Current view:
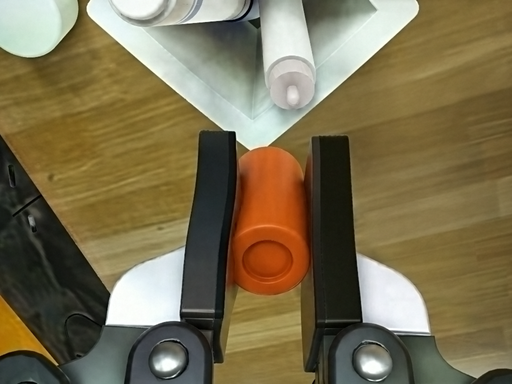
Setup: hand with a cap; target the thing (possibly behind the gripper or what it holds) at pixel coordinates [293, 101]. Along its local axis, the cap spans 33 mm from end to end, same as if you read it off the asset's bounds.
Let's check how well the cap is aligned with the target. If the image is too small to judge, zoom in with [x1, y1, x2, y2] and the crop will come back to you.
[170, 60, 410, 300]
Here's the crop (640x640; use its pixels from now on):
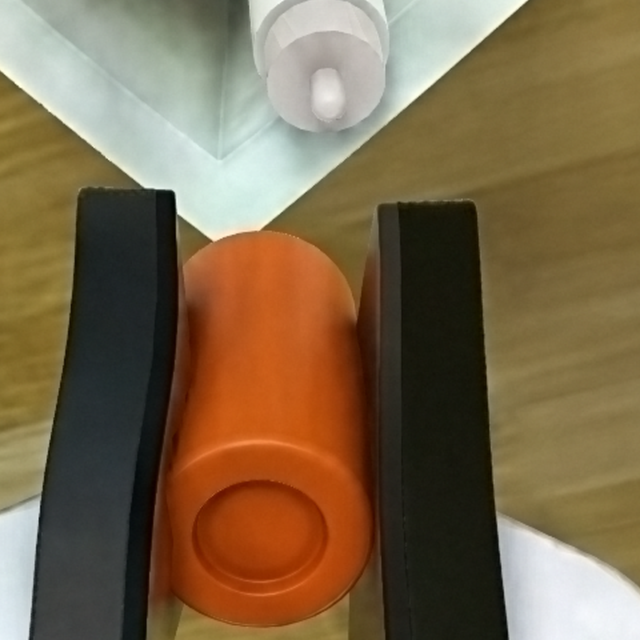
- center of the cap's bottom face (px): [259, 317]
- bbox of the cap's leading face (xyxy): [164, 229, 354, 401]
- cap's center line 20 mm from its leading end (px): [259, 437]
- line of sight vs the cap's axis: 25 deg
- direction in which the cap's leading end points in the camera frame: [0.02, -0.45, 0.89]
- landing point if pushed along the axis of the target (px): [263, 146]
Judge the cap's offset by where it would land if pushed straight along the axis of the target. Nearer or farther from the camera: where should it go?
nearer
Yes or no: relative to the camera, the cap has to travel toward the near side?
Yes
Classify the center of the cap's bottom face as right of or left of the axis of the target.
left
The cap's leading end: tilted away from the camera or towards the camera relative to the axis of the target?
away
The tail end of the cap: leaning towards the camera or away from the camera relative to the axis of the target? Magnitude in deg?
9 deg towards
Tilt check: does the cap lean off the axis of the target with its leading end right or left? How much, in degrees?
1 deg left
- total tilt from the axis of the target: 9 deg
